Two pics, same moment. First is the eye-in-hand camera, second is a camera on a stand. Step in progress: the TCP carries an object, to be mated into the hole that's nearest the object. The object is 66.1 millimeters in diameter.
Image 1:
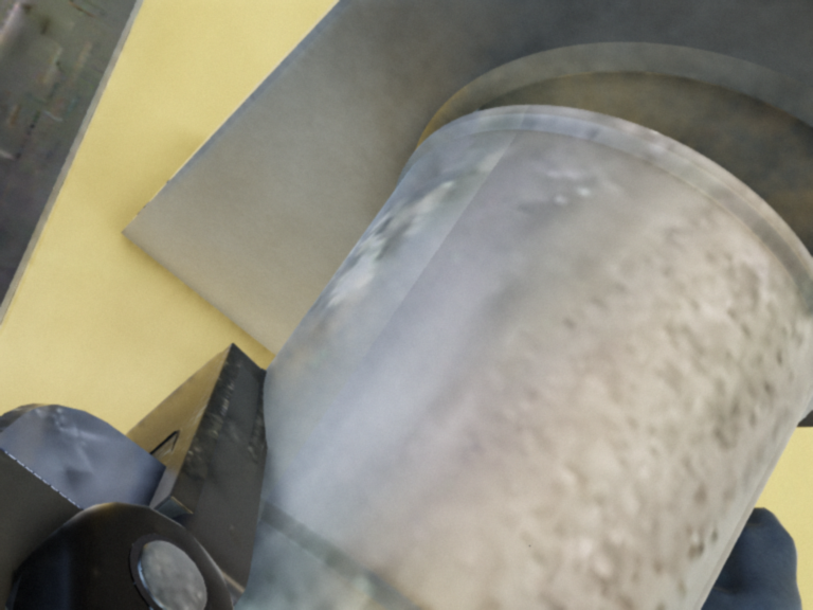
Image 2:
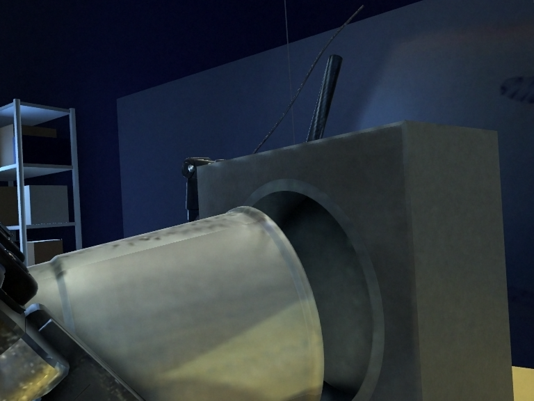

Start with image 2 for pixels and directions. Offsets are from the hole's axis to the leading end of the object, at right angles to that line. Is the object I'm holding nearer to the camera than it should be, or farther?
It's farther than it should be.
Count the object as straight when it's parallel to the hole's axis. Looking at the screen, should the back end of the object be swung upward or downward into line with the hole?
upward
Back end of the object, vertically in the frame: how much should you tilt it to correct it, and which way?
2°, up
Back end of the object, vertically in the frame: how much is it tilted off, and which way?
2°, down
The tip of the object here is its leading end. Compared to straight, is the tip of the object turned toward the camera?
Yes
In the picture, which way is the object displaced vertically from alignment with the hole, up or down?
Down
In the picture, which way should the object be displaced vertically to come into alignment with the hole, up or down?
Up
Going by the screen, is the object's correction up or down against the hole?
The correction is up on the screen.
